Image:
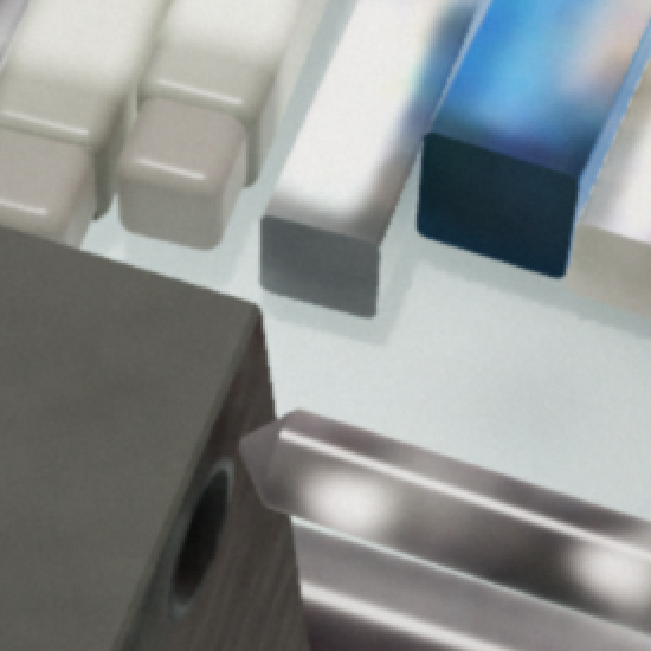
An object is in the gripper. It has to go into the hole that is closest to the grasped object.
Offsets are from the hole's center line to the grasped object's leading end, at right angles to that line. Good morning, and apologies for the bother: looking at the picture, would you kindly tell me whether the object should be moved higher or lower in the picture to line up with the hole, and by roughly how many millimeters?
Lower, by 7.8 mm
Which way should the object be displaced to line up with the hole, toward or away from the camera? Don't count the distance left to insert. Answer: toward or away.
away
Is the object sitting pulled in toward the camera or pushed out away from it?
Pulled in toward the camera, 5.8 mm.
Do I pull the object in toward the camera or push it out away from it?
Push it out away from the camera, 5.8 mm.
